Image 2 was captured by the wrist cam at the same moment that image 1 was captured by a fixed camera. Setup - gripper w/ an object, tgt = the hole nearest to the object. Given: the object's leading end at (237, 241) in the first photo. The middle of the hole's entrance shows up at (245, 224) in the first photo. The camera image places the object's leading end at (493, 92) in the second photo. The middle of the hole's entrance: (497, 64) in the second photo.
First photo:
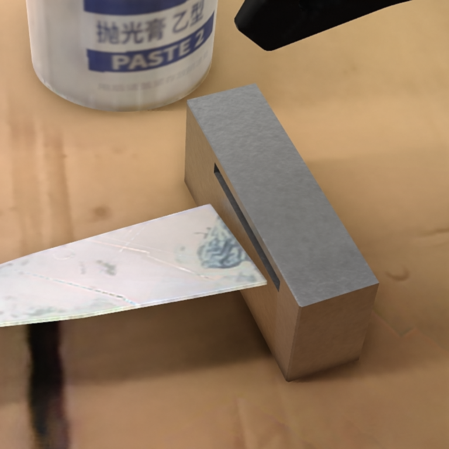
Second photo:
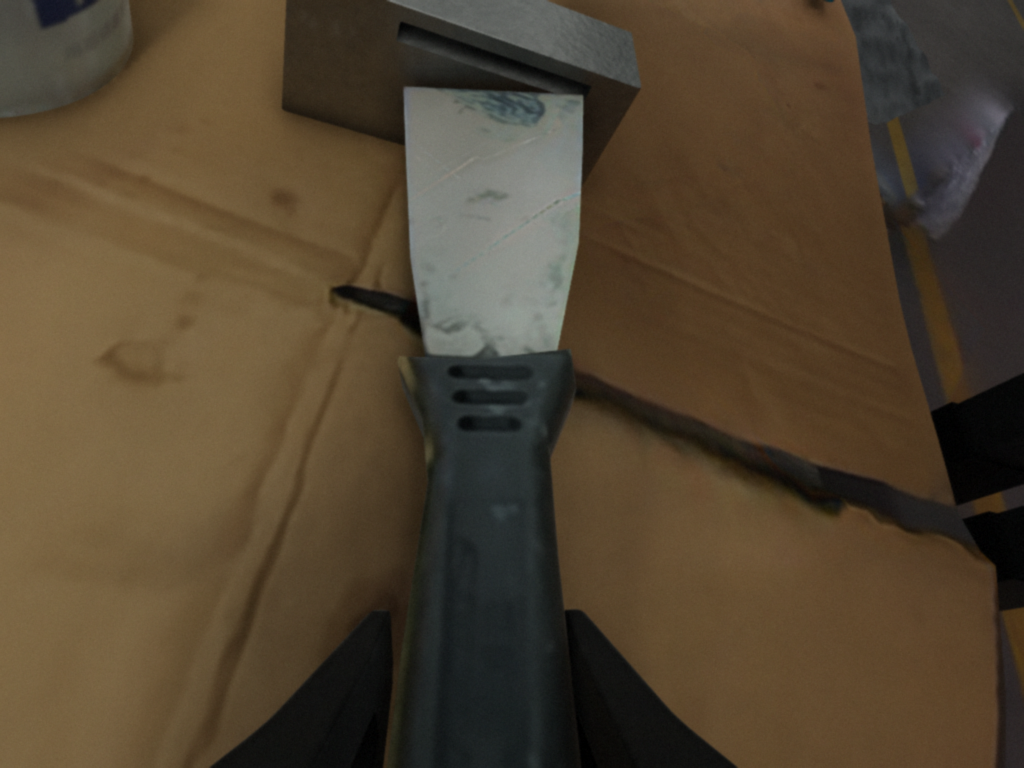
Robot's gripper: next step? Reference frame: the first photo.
Tilt the object's rear end 3 degrees toward the bottom of the picture, pivoting on its leading end. Turn it 17 degrees clockwise, as seen from its rear end. Shift the object 5 mm toward the top of the picture and 5 mm toward the viewer. Then slide it straight in.
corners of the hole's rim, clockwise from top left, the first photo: (214, 161), (280, 281), (278, 292), (213, 172)
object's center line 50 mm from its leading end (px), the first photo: (92, 274)
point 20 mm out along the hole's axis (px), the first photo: (188, 240)
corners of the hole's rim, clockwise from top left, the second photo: (400, 21), (591, 86), (583, 102), (396, 40)
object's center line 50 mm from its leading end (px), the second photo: (491, 213)
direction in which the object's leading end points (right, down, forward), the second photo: [-0.01, -0.84, 0.55]
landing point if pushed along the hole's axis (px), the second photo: (493, 85)
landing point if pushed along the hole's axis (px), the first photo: (245, 239)

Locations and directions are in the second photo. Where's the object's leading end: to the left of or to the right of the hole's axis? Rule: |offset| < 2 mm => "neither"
neither
